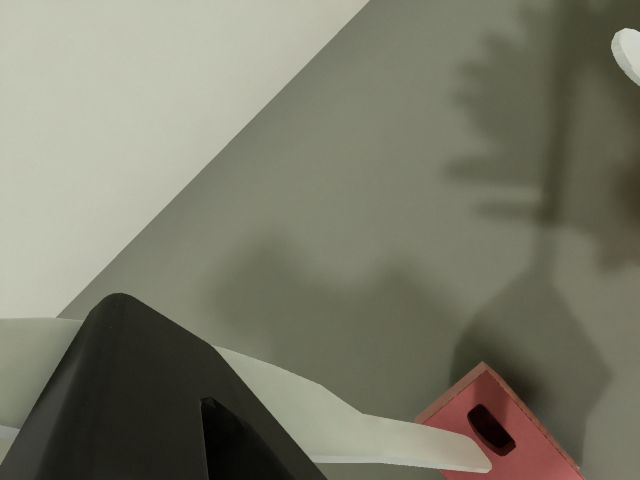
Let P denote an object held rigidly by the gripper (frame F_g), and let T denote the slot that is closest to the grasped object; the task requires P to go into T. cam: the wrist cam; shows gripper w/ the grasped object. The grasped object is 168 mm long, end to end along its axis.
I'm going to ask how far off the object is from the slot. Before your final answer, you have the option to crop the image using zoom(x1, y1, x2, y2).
zoom(400, 360, 520, 480)
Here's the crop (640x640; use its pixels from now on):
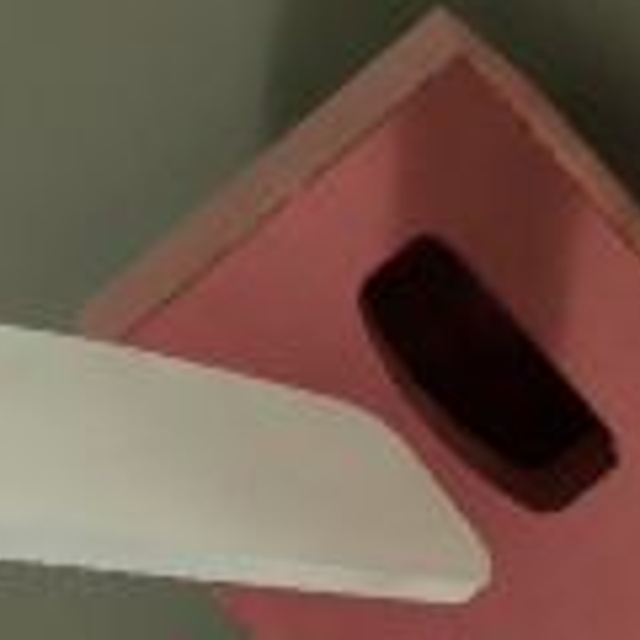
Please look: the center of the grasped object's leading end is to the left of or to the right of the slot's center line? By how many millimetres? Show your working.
Leading end at (426,504), slot at (477,381)
Gap along the axis ≈ 6.2 mm
Pushed straight in, it lands at (422,477)
Its miss has a component of 57.2 px to the left
Scale that way ≈ 18.39 px/mm
Offset = 57.2 / 18.39 = 3.1 mm
So: left, 3.1 mm
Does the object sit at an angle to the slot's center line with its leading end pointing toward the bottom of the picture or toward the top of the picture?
down
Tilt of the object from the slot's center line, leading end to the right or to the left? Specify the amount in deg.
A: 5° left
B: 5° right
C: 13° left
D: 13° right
D
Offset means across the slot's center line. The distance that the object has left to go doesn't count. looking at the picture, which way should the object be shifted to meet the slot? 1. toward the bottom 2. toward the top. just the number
2
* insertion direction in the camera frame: [0.21, 0.09, 0.97]
